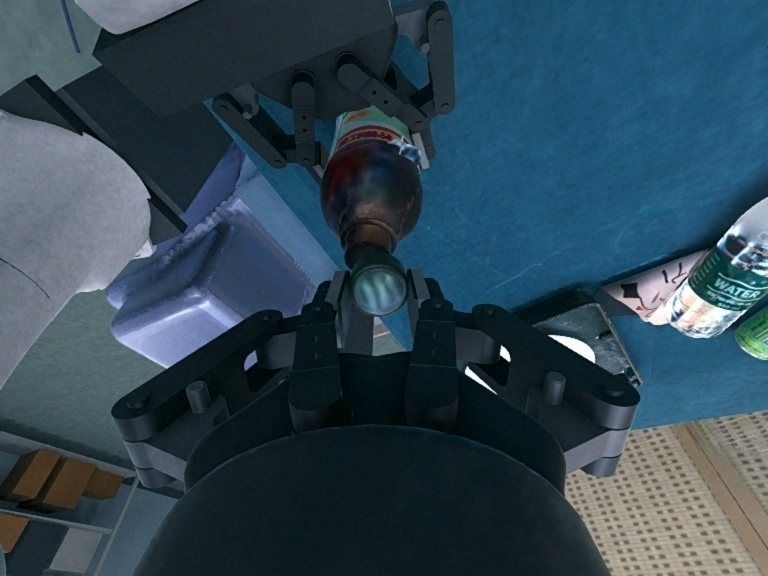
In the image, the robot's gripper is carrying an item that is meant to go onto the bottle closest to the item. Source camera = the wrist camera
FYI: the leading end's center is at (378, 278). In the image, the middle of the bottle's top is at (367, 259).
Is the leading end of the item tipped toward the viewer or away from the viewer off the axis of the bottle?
Away

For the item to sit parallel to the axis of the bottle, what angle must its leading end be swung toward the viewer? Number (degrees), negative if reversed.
21
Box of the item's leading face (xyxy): [350, 252, 406, 302]
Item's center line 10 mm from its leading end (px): (378, 286)
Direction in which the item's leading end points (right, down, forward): [-0.01, -0.43, 0.90]

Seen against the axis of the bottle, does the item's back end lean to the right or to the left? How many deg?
0°
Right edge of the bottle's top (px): (391, 260)
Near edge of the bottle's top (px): (368, 240)
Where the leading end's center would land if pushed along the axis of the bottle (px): (379, 259)
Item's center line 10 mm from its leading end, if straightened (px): (378, 292)

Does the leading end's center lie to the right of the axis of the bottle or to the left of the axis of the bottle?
Right
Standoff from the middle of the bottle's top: 14.0 mm
